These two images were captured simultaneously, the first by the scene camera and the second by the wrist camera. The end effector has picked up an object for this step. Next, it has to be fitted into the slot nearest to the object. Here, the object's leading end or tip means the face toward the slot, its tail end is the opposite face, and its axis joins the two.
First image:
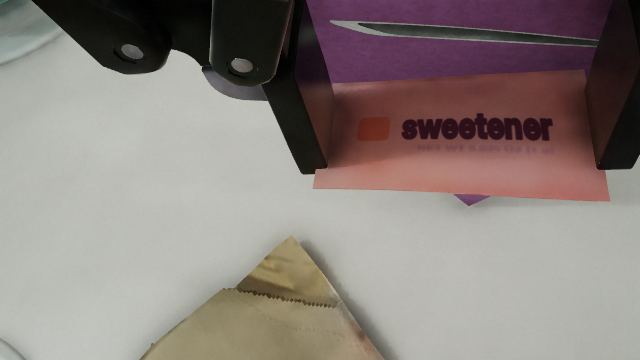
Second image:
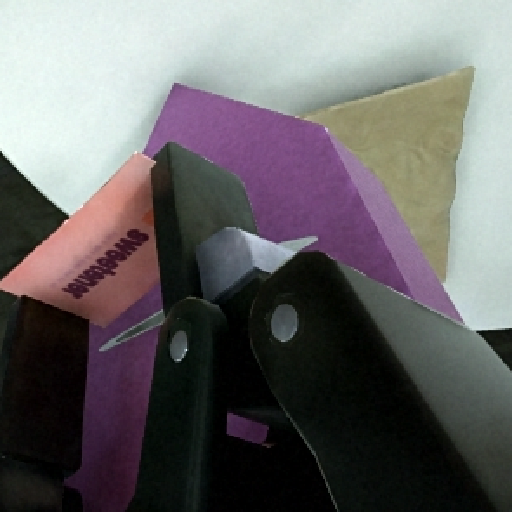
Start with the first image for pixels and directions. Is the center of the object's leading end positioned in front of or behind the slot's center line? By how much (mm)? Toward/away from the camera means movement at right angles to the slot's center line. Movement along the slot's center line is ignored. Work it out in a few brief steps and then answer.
The first image: leading end at (453,74), slot at (477,33)
The second image: leading end at (168,276), slot at (194,300)
Let g be the gap along the axis, d the offset away from the first image's camera, and s the offset to the right in the first image
s ≈ -4.3 mm
In the first image it looks 10.3 mm out along the axis: 0.77 g + 0.64 d + 0.01 s = 10.3
In the second image it looks -1.4 mm across the axis (down is positive): -0.75 d + 0.66 s = -1.4
Solving: g = 15.0 mm, d = -1.9 mm
=> in front, 1.9 mm
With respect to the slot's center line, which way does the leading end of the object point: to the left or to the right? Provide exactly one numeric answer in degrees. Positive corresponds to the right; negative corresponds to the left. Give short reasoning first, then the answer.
Leading end at (453,74)
30 mm back along its center line: (454,180)
If it were straight, that would be at (433,182)
The difference has a component of 20.7 px to the right
At about 4.53 px/mm, that's 20.7 / 4.53 = 4.6 mm
Its tail end leans asin(4.6 / 30) = 9° that way, so its leading end points to the left
=> -9
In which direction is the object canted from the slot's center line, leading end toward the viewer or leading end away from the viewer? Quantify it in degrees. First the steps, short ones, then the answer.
If it were straight, the object would be seen about 54° from end-on
It's seen about 51° from end-on
Its tail end leans 54 - 51 = 3° toward the viewer, so its leading end points away from the viewer
=> away, 3°
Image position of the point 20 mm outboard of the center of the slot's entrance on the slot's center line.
(466,98)
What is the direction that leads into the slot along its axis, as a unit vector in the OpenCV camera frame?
[0.24, -0.89, 0.38]
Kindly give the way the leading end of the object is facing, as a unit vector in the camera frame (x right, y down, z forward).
[0.10, -0.88, 0.47]
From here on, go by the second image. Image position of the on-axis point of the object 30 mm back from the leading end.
(69,233)
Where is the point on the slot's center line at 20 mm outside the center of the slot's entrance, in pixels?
(143,266)
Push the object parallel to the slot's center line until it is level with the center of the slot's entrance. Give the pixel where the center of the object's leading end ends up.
(206,301)
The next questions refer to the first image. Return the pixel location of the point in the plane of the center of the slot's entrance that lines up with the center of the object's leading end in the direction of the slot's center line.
(461,27)
